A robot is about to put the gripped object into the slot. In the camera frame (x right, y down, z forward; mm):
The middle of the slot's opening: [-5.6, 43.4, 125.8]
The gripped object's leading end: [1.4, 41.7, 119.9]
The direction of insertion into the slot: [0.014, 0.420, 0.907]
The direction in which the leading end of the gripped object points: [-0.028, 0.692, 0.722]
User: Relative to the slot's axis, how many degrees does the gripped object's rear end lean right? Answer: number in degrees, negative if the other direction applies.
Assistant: 2

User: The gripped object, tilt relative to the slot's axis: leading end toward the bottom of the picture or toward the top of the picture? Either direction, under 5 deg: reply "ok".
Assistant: Down

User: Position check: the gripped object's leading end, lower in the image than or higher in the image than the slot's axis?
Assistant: Lower

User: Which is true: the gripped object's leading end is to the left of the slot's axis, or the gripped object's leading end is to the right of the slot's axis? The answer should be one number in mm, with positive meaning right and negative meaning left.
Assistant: 7.1
